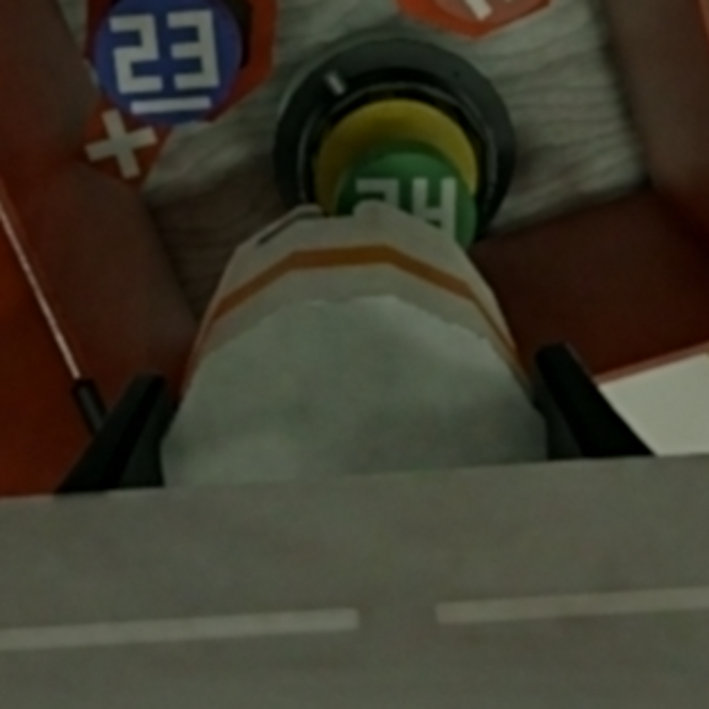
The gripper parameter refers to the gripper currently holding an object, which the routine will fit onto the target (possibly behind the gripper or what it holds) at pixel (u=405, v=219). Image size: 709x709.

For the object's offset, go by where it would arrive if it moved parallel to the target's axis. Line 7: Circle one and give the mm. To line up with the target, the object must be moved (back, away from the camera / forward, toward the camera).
Forward, toward the camera, 17.6 mm
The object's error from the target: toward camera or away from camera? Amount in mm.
Away from camera, 17.6 mm.
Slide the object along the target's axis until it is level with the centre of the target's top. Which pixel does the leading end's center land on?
x=348, y=295
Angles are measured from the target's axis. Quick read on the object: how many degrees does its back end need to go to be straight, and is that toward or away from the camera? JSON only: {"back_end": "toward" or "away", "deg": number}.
{"back_end": "away", "deg": 6}
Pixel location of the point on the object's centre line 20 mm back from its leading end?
x=352, y=389
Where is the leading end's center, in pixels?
x=351, y=340
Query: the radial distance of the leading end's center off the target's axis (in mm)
23.5
